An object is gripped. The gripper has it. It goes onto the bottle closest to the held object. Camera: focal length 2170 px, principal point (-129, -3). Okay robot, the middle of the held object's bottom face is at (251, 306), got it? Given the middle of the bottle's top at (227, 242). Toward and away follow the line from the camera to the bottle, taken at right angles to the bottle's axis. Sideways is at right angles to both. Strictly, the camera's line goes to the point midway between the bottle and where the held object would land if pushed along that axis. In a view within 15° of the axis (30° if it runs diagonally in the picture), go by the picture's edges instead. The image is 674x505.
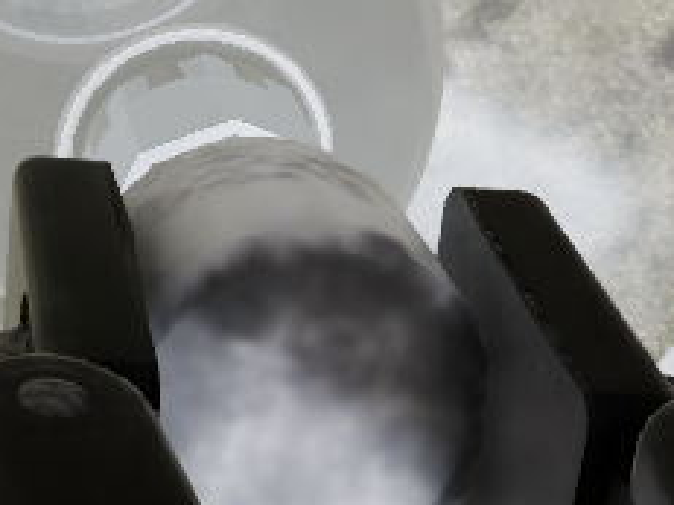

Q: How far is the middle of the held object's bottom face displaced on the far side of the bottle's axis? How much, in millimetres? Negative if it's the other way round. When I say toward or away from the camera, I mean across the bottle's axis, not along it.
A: -3
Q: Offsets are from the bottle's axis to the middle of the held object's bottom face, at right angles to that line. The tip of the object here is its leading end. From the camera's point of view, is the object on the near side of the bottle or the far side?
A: The near side.
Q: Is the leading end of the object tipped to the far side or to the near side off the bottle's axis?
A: Far side
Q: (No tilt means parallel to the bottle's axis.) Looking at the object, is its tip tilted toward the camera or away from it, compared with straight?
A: away
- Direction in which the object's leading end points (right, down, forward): [0.01, -0.22, 0.97]
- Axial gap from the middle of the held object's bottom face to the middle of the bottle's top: 20 mm
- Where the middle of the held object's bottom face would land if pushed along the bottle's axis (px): (215, 215)
